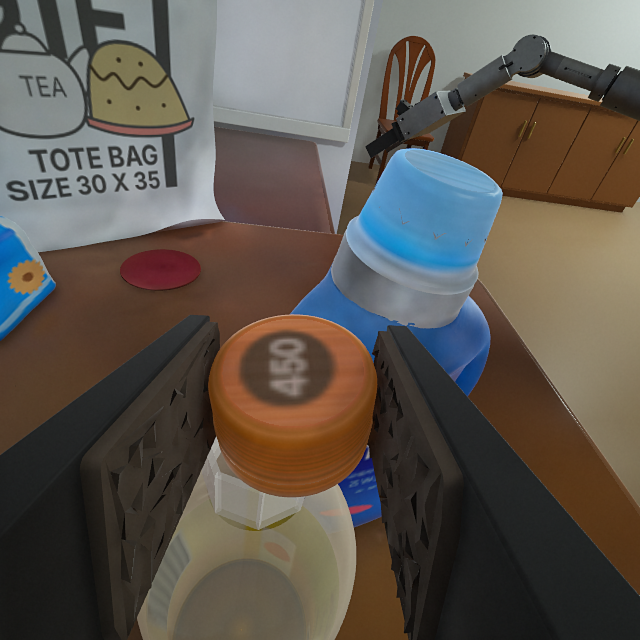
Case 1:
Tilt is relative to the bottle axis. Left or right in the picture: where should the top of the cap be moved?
Right
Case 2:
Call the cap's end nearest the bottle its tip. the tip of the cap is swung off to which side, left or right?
right
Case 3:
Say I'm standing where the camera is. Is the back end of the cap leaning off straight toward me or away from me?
Toward
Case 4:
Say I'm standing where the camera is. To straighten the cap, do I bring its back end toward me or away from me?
Away
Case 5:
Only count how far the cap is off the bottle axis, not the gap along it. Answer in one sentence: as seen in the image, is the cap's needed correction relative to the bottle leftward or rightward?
Its needed correction is leftward.
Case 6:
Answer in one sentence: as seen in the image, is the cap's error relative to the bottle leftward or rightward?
Its error is rightward.
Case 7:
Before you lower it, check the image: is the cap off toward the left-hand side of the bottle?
No
